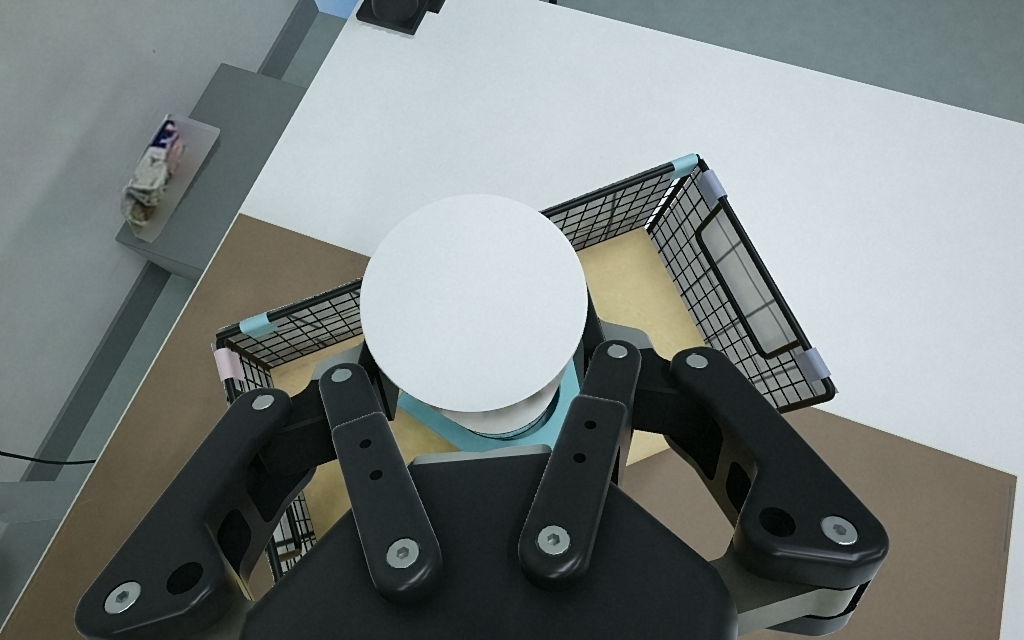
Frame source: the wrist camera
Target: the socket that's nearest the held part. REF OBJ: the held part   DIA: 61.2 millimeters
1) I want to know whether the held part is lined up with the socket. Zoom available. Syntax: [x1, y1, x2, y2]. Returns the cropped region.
[390, 210, 690, 510]
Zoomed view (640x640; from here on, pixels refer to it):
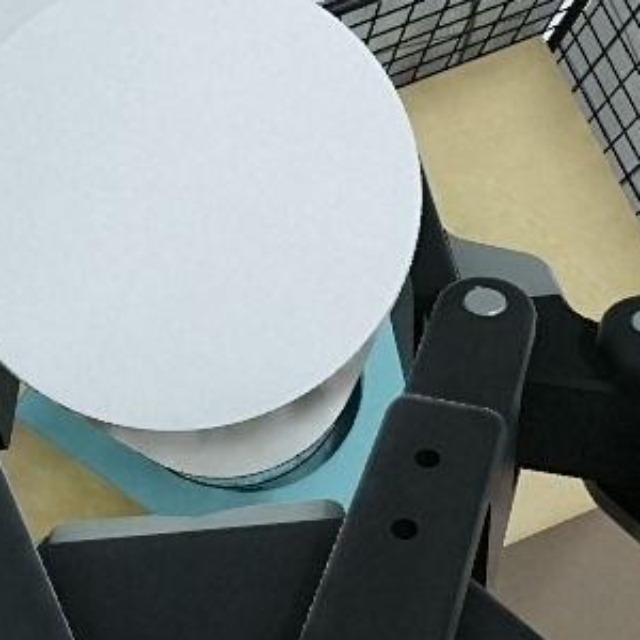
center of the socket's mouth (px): (248, 374)
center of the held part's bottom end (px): (233, 372)
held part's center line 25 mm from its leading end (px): (229, 360)
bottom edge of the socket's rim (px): (248, 492)
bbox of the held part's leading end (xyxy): [119, 262, 346, 488]
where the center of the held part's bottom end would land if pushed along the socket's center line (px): (234, 379)
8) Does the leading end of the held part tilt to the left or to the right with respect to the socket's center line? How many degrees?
0°
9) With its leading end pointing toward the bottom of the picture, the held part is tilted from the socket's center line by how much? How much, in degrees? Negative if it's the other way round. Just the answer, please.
-2
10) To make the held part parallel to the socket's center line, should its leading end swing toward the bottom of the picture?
yes
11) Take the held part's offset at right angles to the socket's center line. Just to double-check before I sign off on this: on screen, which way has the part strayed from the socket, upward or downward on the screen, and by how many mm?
Downward, 1 mm
